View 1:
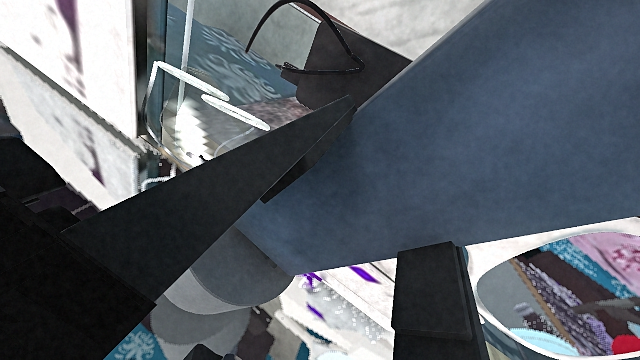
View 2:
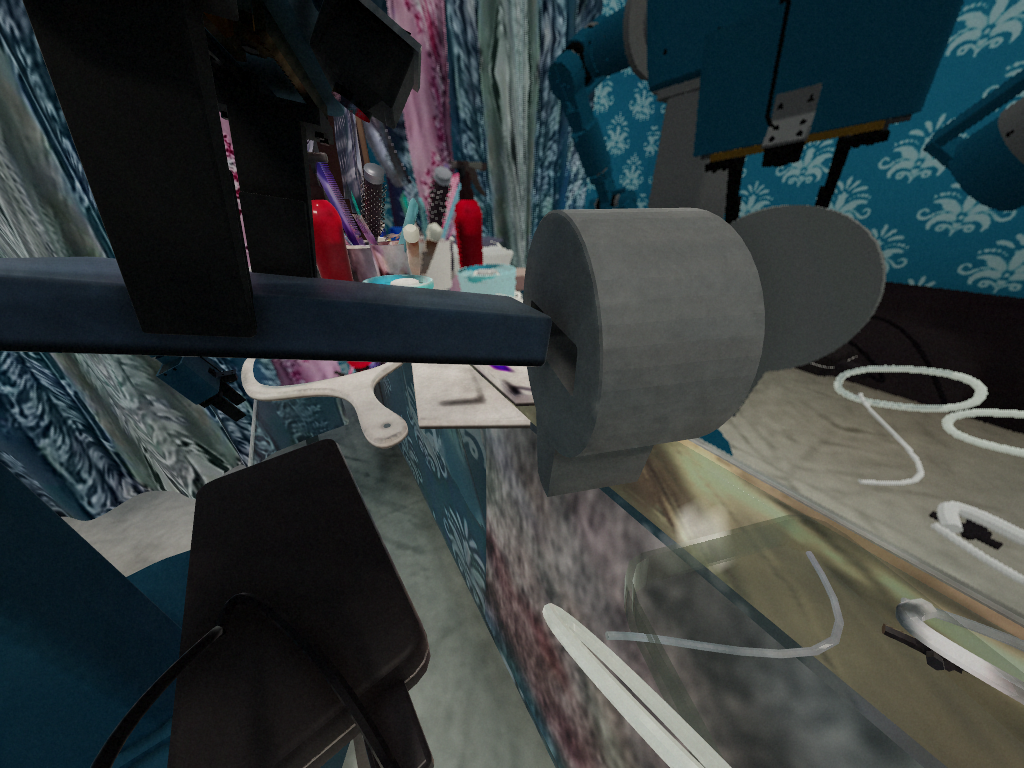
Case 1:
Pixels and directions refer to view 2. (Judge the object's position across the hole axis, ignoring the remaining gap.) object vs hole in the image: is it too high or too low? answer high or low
high
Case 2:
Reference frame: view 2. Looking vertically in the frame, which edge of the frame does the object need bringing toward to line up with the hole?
The bottom edge
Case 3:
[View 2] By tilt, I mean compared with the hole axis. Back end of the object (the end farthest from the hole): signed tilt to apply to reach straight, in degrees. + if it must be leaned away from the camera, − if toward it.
6°
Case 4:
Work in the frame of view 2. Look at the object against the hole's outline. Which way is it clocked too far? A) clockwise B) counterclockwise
B
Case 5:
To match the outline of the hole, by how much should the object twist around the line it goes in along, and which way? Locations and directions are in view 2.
Clockwise, 7°.
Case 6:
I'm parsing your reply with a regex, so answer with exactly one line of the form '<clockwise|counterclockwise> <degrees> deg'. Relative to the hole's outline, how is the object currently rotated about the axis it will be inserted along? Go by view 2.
counterclockwise 7 deg
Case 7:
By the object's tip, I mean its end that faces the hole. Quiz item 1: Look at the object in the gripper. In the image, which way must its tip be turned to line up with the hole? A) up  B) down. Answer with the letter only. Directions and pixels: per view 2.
A
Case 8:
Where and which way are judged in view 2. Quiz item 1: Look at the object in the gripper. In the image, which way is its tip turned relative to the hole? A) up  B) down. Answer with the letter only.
B
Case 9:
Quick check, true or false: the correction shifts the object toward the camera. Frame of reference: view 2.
True
